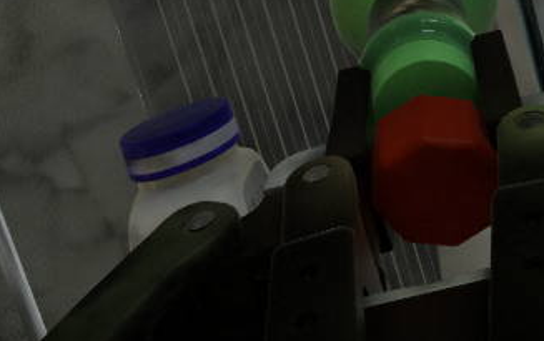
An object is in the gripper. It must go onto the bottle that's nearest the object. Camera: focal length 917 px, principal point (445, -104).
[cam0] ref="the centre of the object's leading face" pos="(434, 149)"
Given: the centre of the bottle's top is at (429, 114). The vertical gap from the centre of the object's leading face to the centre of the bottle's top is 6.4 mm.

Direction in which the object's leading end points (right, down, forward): [-0.08, -0.35, 0.93]
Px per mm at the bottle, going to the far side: 4.9
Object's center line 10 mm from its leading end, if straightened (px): (437, 173)
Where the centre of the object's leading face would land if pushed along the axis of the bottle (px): (433, 135)
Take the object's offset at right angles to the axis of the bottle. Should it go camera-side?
Yes.
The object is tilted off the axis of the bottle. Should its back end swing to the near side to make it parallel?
Yes
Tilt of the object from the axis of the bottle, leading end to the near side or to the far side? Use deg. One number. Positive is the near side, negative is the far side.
12
